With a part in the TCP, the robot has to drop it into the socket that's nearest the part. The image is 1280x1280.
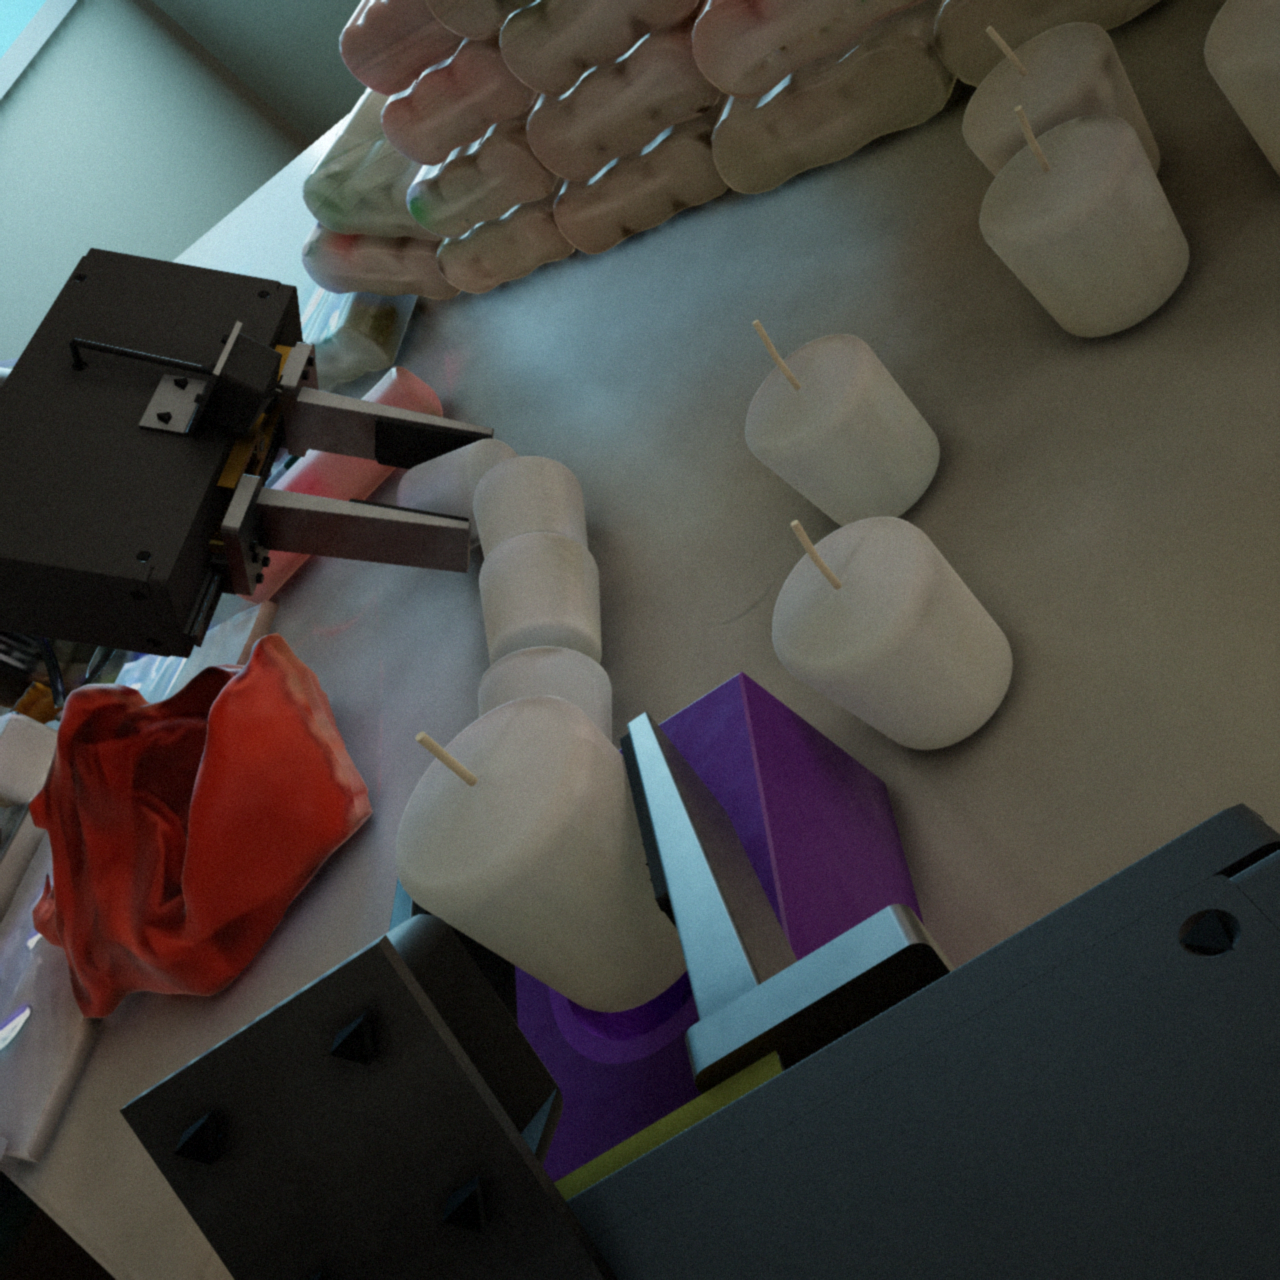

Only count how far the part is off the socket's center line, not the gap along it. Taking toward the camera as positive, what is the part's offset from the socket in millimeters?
6 mm
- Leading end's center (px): x=640, y=923
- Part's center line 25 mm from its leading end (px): x=551, y=848
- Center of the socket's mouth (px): x=640, y=931
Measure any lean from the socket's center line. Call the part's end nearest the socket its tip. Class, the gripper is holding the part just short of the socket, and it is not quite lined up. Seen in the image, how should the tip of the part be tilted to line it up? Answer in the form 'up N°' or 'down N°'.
up 8.6°
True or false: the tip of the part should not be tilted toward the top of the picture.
False
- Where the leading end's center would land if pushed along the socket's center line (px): x=664, y=936
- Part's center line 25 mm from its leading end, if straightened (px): x=537, y=867
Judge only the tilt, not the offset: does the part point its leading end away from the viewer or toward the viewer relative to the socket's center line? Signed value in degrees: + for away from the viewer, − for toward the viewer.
1.5
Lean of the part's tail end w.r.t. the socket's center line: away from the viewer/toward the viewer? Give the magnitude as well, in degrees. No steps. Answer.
1.5 degrees toward
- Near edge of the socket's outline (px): x=708, y=968
